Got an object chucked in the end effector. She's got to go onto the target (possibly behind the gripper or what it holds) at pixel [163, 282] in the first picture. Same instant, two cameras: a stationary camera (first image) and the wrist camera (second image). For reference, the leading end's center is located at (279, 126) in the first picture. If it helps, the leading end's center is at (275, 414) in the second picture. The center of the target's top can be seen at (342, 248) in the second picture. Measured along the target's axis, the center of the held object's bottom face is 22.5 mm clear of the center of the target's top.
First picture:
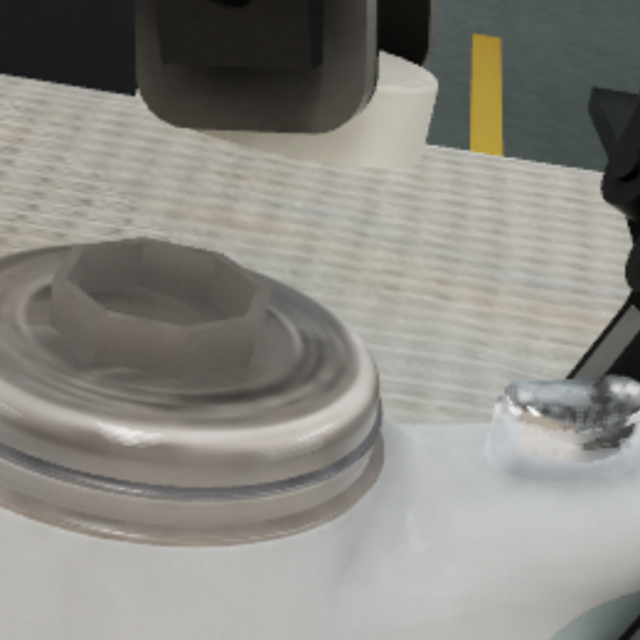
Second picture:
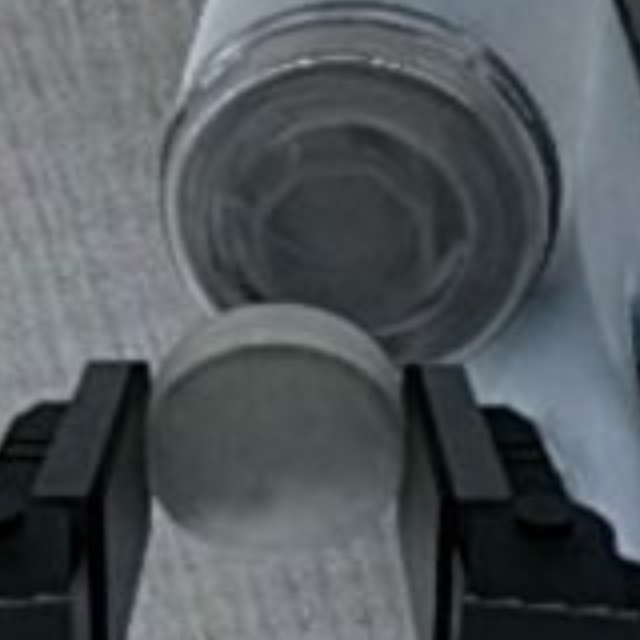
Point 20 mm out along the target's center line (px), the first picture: (187, 111)
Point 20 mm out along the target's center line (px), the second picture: (318, 325)
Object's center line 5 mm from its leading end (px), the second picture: (275, 440)
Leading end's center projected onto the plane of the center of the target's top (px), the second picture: (306, 319)
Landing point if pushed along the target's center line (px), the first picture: (247, 322)
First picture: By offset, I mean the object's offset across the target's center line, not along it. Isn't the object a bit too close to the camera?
Yes
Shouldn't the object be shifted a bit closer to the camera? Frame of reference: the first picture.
No
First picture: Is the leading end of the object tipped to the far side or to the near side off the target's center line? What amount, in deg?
9.5 degrees to the near side
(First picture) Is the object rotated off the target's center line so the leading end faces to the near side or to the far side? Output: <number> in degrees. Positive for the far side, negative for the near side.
-9.5
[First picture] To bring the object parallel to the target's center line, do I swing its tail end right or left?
Left
